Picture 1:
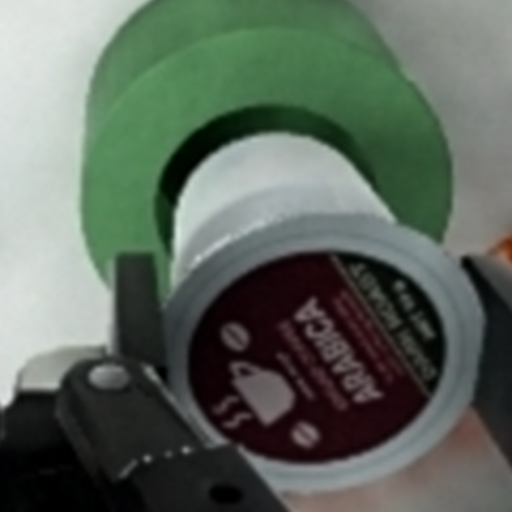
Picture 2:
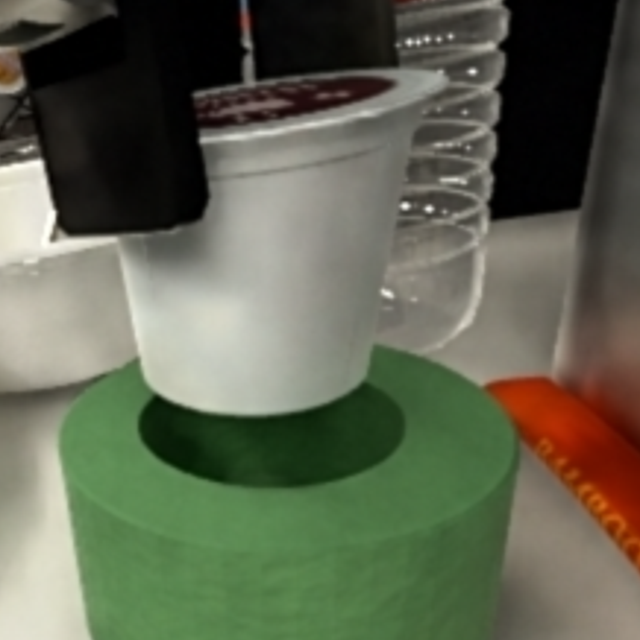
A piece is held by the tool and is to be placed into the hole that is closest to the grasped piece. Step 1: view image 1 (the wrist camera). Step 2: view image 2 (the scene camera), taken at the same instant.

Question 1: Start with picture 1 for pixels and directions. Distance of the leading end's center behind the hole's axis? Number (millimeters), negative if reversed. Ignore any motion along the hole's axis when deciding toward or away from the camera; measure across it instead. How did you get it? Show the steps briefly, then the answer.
Picture 1: leading end at [271, 218], hole at [265, 206]
Picture 2: leading end at [249, 369], hole at [263, 417]
Let g be the gap along the axis, d the offset away from picture 1's camera, and s the offset to the right in picture 1
s ≈ 0.5 mm
In picture 1 it looks 2.5 mm out along the axis: 0.48 g + 0.88 d = 2.5
In picture 2 it looks 8.4 mm out along the axis: 0.87 g - 0.13 d + 0.48 s = 8.4
Solving: g = 9.1 mm, d = -2.1 mm
Final answer: -2.1
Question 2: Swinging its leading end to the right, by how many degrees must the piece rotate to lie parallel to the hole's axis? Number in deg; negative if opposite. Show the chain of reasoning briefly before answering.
Leading end at [271, 218]
30 mm back along its center line: [298, 307]
If it were straight, that would be at [296, 307]
The difference has a component of 2.2 px to the right
At about 6.24 px/mm, that's 2.2 / 6.24 = 0.4 mm
Its rear end leans asin(0.4 / 30) = 1° that way, so its leading end points to the left
Final answer: +1
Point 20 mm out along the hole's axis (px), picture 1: [279, 259]
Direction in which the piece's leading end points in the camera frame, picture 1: [0.00, -0.39, 0.92]
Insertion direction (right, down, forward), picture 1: [0.01, -0.39, 0.92]
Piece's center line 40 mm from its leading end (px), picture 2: [245, 133]
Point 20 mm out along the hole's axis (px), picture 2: [261, 313]
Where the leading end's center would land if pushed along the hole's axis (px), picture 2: [251, 414]
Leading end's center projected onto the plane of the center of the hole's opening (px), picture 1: [265, 196]
